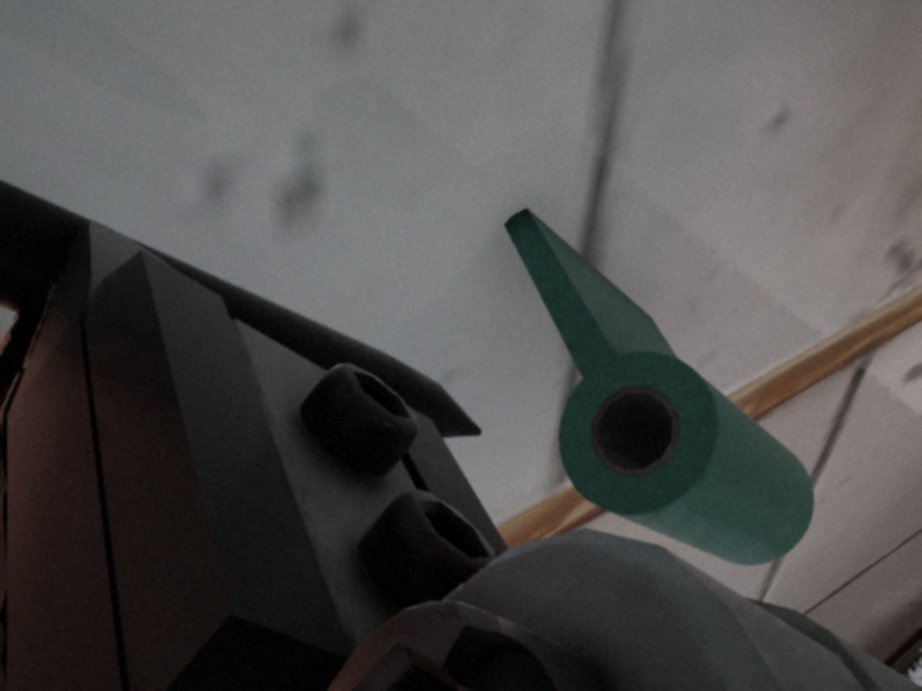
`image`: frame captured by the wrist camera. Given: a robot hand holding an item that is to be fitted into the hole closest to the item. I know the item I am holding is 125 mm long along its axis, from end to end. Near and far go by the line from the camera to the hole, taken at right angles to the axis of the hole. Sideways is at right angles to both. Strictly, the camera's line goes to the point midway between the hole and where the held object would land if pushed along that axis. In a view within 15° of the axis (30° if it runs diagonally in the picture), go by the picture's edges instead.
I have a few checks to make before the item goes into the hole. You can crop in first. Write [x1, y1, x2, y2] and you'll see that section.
[430, 251, 870, 691]
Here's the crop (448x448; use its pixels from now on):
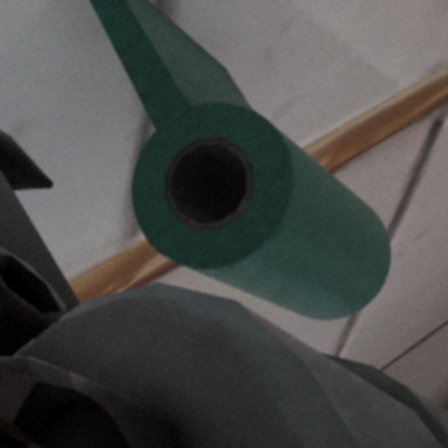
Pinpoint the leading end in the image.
(49,184)
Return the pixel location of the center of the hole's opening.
(208,183)
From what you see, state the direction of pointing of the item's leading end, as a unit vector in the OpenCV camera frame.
[0.53, 0.27, 0.80]
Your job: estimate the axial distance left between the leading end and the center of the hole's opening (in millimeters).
29.4 mm
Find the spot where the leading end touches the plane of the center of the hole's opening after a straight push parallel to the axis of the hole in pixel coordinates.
(144,228)
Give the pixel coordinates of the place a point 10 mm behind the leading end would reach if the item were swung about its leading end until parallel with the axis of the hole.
(9,166)
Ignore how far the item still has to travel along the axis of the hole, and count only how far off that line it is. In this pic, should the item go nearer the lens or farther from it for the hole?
Nearer
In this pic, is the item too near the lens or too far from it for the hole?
Too far
